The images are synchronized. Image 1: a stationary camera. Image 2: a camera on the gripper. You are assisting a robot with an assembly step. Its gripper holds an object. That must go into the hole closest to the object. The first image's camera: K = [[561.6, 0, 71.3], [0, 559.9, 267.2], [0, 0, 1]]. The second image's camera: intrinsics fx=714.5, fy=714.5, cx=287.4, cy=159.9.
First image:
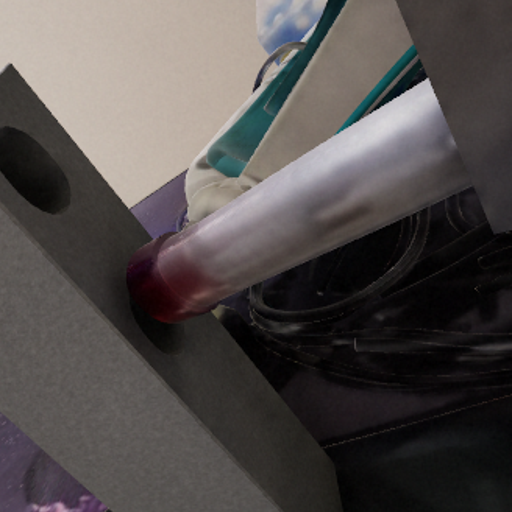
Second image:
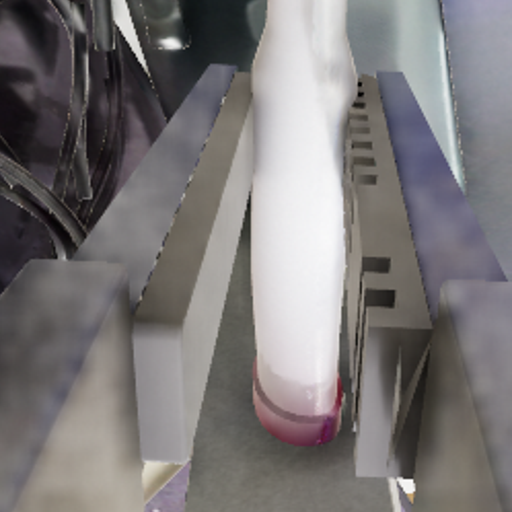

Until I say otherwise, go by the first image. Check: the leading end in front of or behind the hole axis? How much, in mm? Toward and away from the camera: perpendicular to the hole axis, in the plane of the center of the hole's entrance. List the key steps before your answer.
The first image: leading end at x=161, y=285, hole at x=158, y=315
The second image: leading end at x=296, y=406, hole at x=301, y=401
Let g be the gap along the axis, d the offset away from the first image's camera, and s the offset downward in the first image
s ≈ -4.5 mm
In the first image it looks 2.7 mm out along the axis: 0.91 g + 0.42 d + 0.01 s = 2.7
In the second image it looks -0.9 mm across the axis (right is positive): -0.74 d + 0.68 s = -0.9
Solving: g = 4.4 mm, d = -2.9 mm
=> in front, 2.9 mm
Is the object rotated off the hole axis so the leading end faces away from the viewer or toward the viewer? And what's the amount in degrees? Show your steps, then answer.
If it were straight, the object would be seen about 67° from end-on
It's seen about 50° from end-on
Its back end leans 67 - 50 = 17° toward the viewer, so its leading end points away from the viewer
=> away, 17°
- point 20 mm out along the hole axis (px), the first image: x=262, y=269
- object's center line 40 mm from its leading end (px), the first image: x=393, y=165
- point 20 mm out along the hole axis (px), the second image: x=276, y=312
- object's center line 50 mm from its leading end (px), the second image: x=307, y=162
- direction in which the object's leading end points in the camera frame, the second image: [-0.02, 0.82, 0.57]
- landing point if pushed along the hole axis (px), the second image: x=302, y=425
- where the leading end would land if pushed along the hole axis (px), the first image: x=141, y=295
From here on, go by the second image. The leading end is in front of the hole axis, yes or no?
yes
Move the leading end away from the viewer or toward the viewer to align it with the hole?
away
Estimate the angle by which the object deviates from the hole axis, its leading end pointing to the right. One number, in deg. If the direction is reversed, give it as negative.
-11
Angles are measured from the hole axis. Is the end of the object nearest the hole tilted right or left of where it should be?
left
